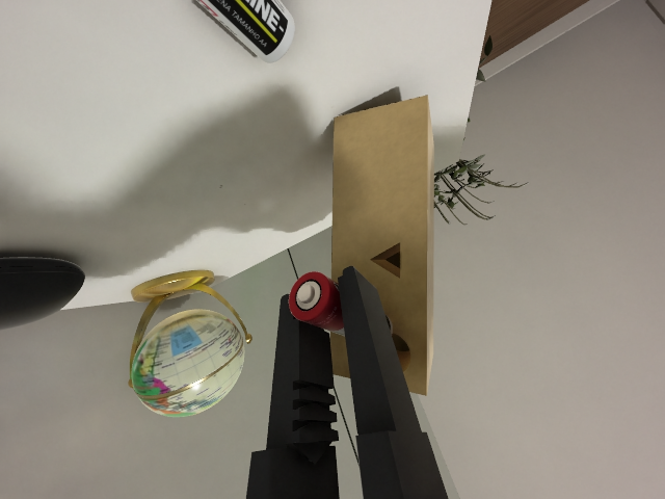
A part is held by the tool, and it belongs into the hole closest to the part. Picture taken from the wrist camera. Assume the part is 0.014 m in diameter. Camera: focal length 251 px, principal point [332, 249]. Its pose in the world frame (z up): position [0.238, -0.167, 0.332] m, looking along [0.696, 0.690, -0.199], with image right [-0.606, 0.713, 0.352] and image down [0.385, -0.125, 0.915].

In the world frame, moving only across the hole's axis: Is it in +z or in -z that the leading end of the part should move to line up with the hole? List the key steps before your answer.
Move right ≈ 3.6 mm, along [-0.85, 0.36, 0.39]
Move down in the image ≈ 11.1 mm, along [0.36, -0.15, 0.92]
z: 3.6 × 0.39 + 11.1 × 0.92 = 11.6 mm
Final answer: +z
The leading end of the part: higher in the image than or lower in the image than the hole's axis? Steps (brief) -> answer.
Leading end at [377, 329], hole at [388, 353]
Gap along the axis ≈ 5.3 mm
Pushed straight in, it lands at [380, 326]
Its miss has a component of 26.1 px up in the image
Scale that way ≈ 2.35 px/mm
Offset = 26.1 / 2.35 = 11.1 mm
Final answer: higher
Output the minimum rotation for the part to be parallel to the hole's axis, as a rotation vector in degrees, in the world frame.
[-23, 10, 1]
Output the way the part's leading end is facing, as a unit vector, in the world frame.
[0.37, 0.83, 0.43]
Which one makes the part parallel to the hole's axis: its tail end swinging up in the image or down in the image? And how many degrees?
down, 23 degrees
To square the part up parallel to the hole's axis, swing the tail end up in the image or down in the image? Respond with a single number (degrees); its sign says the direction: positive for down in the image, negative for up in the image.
23
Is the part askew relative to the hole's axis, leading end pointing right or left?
right
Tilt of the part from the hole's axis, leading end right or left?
right
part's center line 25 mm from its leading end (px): [348, 315]
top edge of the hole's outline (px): [388, 332]
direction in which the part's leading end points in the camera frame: [0.52, 0.43, 0.74]
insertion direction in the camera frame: [0.42, 0.04, 0.91]
